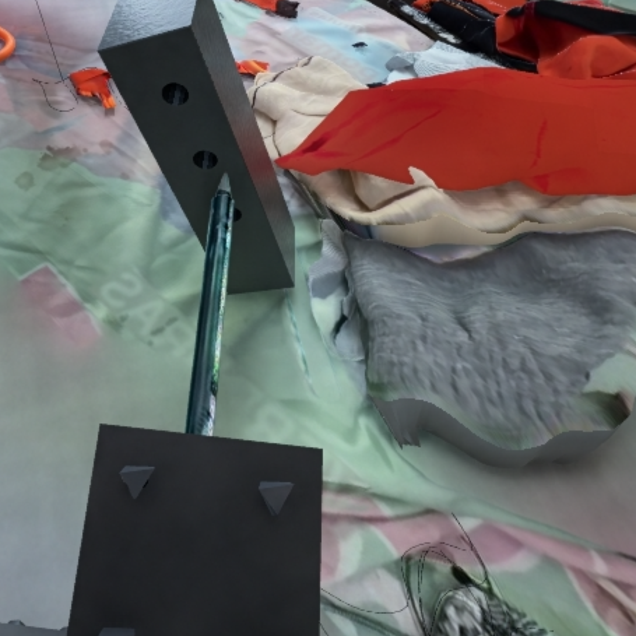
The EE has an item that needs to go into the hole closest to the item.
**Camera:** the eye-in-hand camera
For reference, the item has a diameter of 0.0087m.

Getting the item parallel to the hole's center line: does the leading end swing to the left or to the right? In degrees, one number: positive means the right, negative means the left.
0.8
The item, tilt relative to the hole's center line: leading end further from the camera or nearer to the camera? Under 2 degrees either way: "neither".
nearer
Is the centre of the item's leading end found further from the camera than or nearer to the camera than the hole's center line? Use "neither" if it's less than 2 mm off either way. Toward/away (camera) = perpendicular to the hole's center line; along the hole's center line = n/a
neither
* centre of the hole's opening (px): (205, 159)
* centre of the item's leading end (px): (226, 171)
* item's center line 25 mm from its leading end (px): (220, 223)
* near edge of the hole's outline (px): (206, 150)
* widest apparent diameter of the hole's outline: 25 px
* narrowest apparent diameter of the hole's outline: 18 px
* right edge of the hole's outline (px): (217, 161)
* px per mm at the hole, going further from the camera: 1.8
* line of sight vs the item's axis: 51.6 degrees
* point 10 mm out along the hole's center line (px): (202, 177)
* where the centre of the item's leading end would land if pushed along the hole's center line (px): (227, 161)
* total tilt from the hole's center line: 8.1 degrees
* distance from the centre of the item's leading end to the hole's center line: 8.8 mm
